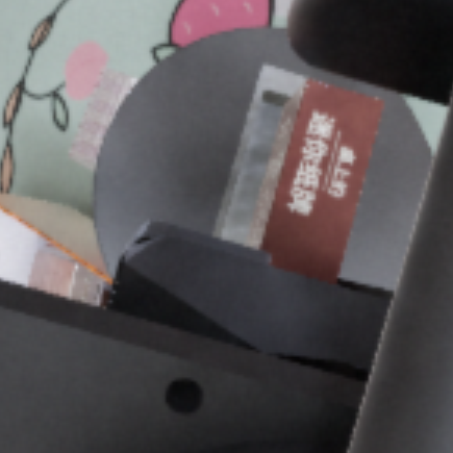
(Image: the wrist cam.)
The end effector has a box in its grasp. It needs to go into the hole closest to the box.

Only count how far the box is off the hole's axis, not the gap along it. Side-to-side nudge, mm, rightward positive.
-2 mm

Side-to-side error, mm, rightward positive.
2 mm

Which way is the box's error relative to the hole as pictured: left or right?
Right

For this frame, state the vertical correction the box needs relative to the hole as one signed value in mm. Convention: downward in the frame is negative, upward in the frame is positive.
+7 mm

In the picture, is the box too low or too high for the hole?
It's too low in the picture.

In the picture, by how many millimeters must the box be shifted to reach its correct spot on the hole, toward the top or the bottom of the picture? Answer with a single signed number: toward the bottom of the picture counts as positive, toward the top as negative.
-7 mm
